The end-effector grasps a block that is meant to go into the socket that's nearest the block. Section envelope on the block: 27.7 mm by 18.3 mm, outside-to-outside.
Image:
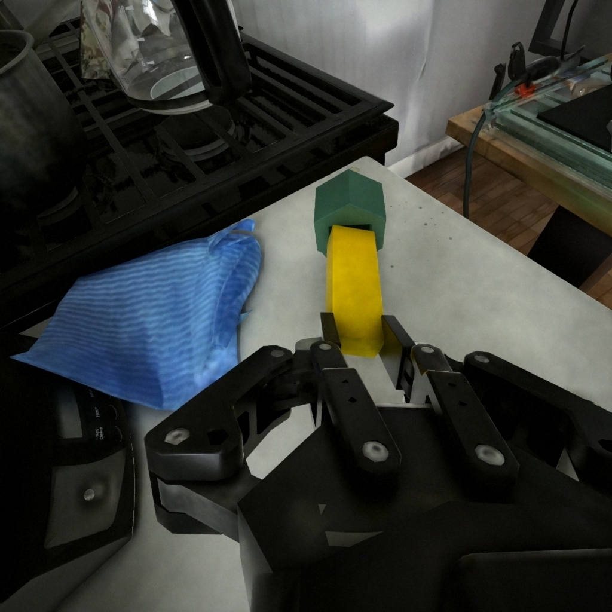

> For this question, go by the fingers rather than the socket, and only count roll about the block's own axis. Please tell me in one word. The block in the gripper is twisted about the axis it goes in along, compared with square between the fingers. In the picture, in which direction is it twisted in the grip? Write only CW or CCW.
CW

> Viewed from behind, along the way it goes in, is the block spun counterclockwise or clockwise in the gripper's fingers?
clockwise

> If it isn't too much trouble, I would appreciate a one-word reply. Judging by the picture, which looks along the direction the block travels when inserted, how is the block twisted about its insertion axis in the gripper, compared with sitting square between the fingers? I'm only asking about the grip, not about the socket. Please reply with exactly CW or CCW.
CW

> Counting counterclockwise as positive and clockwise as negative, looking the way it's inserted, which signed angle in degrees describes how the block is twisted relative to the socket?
-15.7°

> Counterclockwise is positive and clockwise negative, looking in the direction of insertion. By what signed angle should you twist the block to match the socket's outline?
+15.7°

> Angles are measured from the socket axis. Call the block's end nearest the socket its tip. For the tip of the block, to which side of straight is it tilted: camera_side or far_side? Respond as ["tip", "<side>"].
["tip", "far_side"]
